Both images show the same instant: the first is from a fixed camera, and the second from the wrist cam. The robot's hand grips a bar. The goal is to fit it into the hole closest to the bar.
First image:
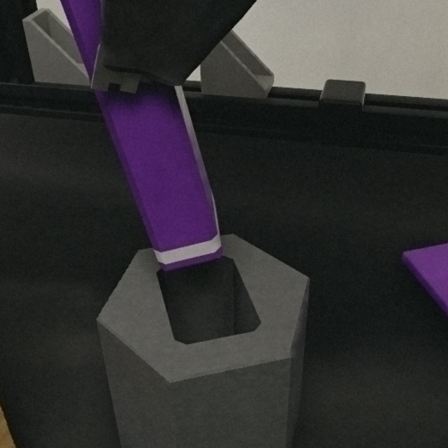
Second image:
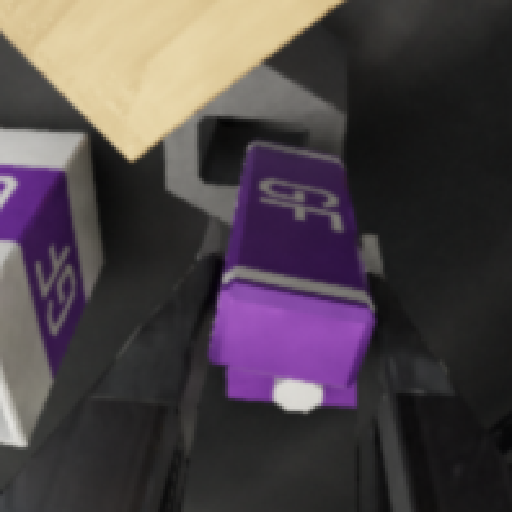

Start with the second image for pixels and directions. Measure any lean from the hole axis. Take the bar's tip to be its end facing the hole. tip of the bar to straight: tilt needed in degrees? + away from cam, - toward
-11.7°

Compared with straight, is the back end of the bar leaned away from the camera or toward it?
Toward the camera

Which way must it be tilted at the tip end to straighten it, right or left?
right

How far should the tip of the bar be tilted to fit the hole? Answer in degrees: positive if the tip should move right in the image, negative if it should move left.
+1.7°

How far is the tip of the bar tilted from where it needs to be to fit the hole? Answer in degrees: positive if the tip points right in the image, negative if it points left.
-1.7°

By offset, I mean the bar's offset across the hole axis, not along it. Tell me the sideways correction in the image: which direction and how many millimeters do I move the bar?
Left, 9 mm

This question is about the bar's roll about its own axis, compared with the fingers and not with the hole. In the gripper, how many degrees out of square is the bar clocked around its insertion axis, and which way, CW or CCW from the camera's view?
6.9° CW

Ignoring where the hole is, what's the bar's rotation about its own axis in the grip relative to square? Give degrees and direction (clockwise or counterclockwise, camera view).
6.9° clockwise

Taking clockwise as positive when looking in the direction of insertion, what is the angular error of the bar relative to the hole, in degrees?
9.4°

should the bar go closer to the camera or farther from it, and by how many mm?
farther from the camera, 2 mm

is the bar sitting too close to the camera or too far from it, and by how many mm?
too close to the camera, 2 mm
